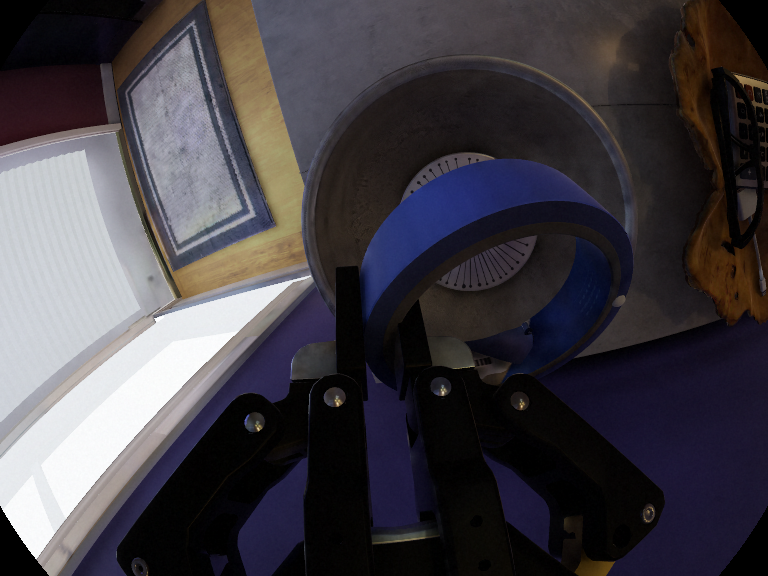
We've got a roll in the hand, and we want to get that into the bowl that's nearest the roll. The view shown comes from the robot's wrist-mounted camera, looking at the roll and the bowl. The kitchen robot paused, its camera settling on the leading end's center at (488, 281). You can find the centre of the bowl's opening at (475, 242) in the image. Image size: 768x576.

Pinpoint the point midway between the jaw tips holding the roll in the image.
(373, 286)
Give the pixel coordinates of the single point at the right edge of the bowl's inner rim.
(631, 208)
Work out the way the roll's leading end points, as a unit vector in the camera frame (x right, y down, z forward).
[-0.09, -0.70, 0.71]
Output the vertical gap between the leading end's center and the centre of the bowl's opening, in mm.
52.2
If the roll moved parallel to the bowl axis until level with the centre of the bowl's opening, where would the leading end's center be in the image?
(478, 241)
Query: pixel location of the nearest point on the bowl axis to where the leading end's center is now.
(483, 282)
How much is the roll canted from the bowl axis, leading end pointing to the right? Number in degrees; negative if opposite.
-9.9
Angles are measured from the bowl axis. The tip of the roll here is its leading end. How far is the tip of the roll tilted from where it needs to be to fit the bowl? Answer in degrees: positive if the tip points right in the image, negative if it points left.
-9.9°
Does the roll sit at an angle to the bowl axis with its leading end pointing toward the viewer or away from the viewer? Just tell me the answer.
Toward
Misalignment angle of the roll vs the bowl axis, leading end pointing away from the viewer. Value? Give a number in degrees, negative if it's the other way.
-23.7
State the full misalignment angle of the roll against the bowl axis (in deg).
25.6
